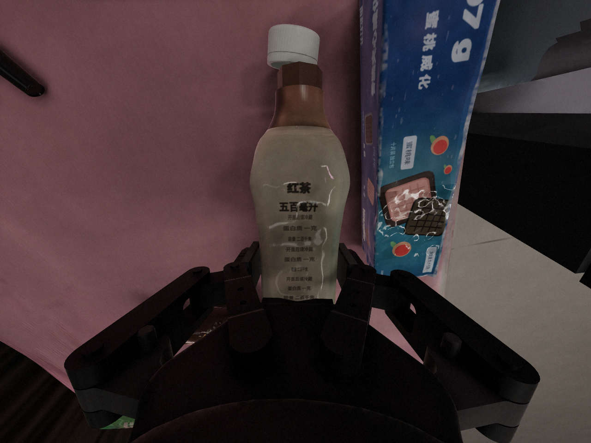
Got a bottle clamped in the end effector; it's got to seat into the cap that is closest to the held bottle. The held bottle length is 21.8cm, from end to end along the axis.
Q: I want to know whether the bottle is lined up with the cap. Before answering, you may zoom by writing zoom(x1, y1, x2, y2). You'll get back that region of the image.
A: zoom(200, 30, 430, 260)
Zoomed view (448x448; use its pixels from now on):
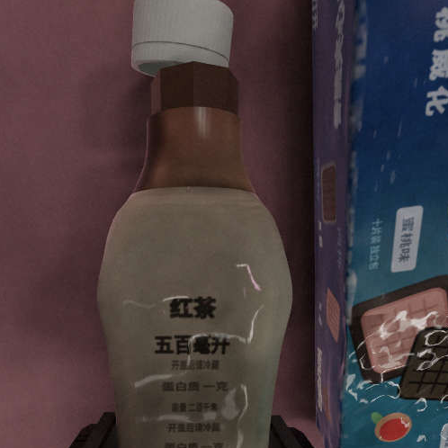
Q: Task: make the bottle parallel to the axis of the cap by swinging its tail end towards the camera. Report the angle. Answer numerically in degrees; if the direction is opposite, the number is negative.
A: -12
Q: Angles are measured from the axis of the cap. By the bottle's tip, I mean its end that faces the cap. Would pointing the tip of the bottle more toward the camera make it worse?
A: No
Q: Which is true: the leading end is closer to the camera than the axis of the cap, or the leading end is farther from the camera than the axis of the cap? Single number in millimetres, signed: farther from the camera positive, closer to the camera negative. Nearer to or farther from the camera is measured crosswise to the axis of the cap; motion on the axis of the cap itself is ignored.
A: -17
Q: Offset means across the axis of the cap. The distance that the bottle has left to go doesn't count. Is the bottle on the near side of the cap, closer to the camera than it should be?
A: Yes
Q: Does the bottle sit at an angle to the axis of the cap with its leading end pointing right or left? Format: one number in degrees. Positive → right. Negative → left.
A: -5
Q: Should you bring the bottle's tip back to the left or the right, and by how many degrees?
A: The right, 5°
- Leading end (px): (194, 82)
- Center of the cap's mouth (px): (179, 73)
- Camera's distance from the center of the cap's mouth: 15.8 cm
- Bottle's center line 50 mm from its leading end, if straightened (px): (178, 256)
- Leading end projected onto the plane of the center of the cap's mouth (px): (196, 63)
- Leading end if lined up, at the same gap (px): (178, 90)
